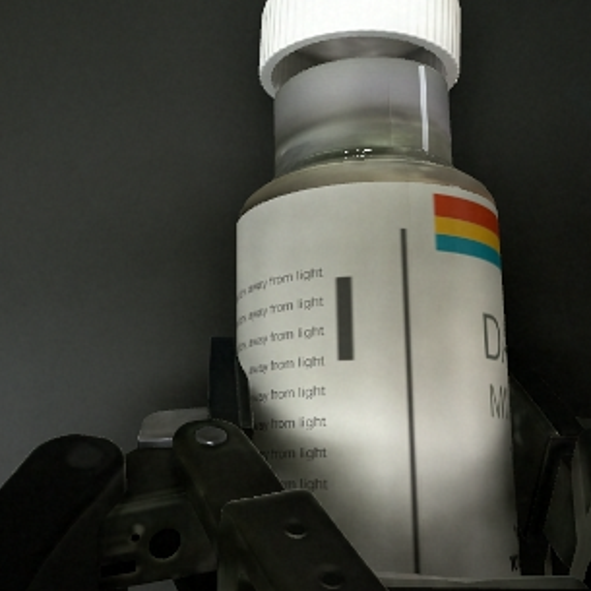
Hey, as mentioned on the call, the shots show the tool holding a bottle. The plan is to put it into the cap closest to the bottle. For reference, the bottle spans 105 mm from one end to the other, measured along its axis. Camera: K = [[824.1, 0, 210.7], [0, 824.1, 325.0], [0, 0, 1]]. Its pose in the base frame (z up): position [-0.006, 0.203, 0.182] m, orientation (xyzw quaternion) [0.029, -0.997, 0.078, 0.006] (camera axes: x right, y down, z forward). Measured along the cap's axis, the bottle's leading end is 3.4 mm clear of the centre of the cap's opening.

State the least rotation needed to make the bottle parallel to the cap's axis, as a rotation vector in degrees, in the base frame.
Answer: [-2, 0, -3]
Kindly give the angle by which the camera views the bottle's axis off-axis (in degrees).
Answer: 65 degrees
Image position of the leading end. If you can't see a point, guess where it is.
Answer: [359, 99]
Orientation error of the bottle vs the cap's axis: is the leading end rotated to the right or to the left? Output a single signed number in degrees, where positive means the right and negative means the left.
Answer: -3
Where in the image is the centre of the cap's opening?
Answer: [357, 79]
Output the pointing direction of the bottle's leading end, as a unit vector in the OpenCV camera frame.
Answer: [0.00, -0.98, 0.18]
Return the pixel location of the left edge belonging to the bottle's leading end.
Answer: [274, 105]
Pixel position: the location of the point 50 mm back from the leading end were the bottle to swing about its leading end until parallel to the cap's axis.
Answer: [352, 341]
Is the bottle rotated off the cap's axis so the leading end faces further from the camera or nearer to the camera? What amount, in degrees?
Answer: further, 1 degree
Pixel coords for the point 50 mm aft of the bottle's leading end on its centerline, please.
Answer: [367, 341]
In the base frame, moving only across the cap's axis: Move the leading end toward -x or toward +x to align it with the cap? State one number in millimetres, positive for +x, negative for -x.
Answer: 1
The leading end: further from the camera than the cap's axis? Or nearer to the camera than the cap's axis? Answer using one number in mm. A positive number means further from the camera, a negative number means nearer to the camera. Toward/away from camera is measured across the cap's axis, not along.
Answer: 2
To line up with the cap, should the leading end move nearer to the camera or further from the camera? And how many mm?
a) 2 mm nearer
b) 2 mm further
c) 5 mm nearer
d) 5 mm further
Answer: a
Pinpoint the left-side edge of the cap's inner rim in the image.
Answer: [270, 81]
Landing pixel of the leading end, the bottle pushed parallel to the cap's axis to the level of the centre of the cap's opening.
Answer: [360, 83]
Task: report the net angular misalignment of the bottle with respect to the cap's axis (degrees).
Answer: 3 degrees
